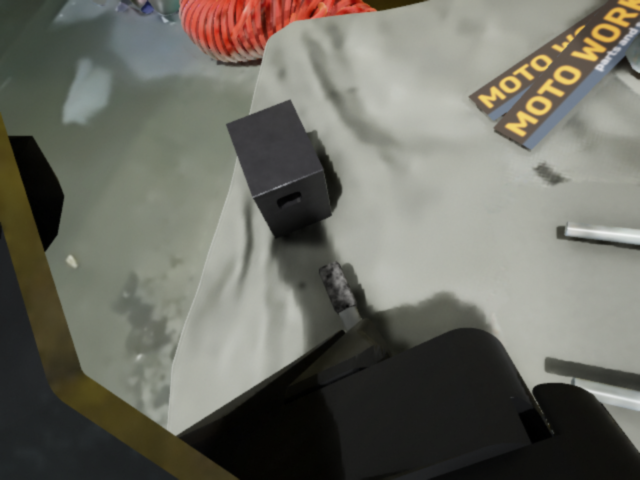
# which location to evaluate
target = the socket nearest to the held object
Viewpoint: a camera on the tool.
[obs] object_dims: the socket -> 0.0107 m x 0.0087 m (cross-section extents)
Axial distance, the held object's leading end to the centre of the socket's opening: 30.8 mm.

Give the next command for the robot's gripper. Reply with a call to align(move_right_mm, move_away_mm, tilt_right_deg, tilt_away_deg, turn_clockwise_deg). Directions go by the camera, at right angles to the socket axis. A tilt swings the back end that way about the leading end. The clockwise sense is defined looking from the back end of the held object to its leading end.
align(-4.2, -6.7, 0, 0, 3)
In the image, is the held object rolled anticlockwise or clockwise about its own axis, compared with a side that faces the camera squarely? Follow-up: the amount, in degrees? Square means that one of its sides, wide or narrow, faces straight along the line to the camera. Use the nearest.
anticlockwise, 1°
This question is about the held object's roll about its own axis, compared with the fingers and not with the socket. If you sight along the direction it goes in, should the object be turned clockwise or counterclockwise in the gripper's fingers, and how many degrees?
Counterclockwise, 17 degrees
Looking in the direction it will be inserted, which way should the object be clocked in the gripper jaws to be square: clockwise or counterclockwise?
Counterclockwise
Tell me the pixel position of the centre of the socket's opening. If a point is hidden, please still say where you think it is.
(289,200)
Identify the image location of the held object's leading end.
(328,265)
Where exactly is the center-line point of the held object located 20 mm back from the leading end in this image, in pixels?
(347,311)
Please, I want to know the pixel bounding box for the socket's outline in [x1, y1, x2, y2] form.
[276, 191, 302, 208]
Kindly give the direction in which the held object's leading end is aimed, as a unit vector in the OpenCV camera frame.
[-0.36, -0.83, 0.41]
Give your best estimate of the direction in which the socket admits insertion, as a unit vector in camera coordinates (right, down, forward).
[-0.36, -0.84, 0.41]
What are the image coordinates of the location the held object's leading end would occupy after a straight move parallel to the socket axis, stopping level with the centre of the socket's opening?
(301,203)
